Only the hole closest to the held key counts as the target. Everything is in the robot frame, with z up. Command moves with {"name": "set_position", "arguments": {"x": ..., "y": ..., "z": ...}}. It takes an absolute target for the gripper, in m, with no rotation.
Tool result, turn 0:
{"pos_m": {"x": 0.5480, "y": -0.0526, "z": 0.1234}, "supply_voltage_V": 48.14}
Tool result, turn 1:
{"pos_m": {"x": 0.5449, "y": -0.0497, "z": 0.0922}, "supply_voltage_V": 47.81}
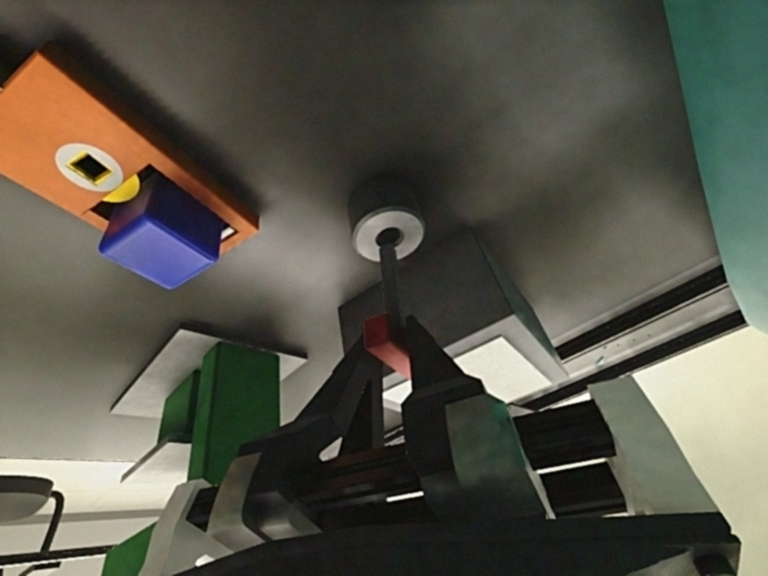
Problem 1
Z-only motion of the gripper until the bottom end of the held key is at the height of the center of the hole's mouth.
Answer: {"name": "set_position", "arguments": {"x": 0.5449, "y": -0.0497, "z": 0.0878}}
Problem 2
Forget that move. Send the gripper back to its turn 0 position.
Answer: {"name": "set_position", "arguments": {"x": 0.5480, "y": -0.0526, "z": 0.1234}}
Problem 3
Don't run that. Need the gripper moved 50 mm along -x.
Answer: {"name": "set_position", "arguments": {"x": 0.4949, "y": -0.0497, "z": 0.0922}}
